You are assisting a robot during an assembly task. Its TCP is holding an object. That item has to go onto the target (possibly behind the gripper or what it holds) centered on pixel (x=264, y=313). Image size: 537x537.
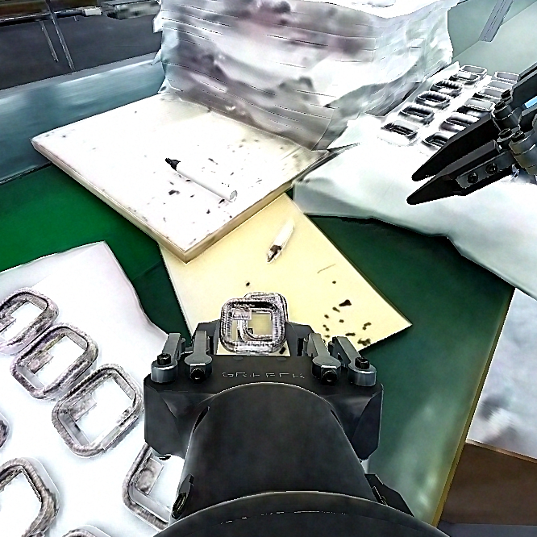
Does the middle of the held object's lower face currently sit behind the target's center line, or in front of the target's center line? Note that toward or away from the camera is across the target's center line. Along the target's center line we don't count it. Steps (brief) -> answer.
Bottom at (252, 327), target at (264, 313)
Gap along the axis ≈ 16.6 mm
Pushed straight on, it lands at (251, 337)
Its miss has a component of 25.5 px toward the viewer
Scale that way ≈ 1.03 px/mm
Offset = 25.5 / 1.03 = 24.8 mm
Answer: in front
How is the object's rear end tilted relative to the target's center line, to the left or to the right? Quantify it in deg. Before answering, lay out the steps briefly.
Bottom at (252, 327)
10 mm back along its center line: (252, 321)
If it were straight, that would be at (252, 321)
The difference has a component of 0.1 px to the right
At about 1.32 px/mm, that's 0.1 / 1.32 = 0.1 mm
Its rear end leans asin(0.1 / 10) = 1° that way, so its bottom points to the left
Answer: right, 1°
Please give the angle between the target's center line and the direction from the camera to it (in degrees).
32°
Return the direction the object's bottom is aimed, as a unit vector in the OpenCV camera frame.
[-0.02, 0.63, 0.78]
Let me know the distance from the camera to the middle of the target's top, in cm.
26.0 cm
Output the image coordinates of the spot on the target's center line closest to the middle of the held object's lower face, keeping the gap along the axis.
(266, 303)
